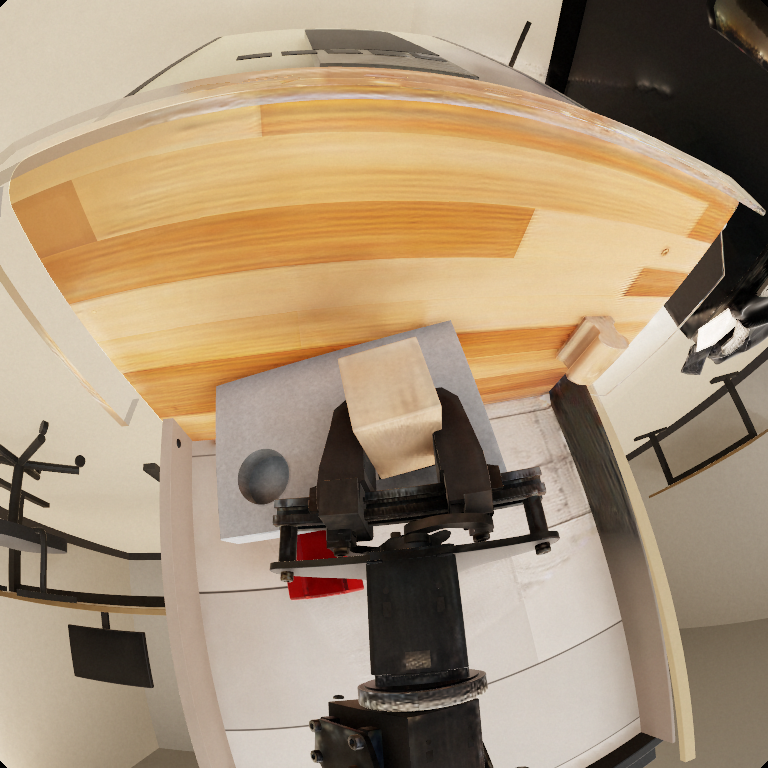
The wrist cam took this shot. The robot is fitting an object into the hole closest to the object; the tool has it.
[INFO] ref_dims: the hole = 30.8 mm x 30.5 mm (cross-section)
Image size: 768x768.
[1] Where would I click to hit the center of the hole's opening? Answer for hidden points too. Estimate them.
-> (399,443)
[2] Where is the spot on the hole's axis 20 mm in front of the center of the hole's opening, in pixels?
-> (394,428)
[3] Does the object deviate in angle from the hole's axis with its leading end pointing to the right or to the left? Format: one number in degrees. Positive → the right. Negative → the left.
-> -1
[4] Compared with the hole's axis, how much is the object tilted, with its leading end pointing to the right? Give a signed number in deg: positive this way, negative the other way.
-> -1
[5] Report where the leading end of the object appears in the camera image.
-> (403,443)
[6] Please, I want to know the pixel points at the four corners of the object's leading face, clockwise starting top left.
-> (367,424), (424,408), (441,462), (381,479)
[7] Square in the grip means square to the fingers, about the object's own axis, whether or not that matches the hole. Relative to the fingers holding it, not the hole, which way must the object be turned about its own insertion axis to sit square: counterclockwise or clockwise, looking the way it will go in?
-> Clockwise
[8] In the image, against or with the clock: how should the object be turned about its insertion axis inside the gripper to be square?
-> with the clock
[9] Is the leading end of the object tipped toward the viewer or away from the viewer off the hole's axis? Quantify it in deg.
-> 0°
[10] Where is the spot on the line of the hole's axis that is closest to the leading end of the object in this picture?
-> (399,441)
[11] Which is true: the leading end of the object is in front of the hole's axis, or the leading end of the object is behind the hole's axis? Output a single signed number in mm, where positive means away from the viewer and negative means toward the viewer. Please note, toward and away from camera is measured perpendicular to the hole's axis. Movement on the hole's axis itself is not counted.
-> -1.8
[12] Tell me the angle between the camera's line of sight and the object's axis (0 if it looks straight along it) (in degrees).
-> 21
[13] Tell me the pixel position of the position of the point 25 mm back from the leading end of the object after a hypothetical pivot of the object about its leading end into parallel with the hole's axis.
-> (397,423)
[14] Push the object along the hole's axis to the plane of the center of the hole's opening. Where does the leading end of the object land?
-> (404,445)
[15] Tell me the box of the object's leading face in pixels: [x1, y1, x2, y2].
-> [367, 408, 441, 479]
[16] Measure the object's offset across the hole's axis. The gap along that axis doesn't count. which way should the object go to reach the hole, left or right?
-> left
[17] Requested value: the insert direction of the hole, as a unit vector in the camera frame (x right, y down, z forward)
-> [0.16, 0.47, 0.87]
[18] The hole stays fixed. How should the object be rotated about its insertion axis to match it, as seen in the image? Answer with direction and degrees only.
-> clockwise 2 degrees
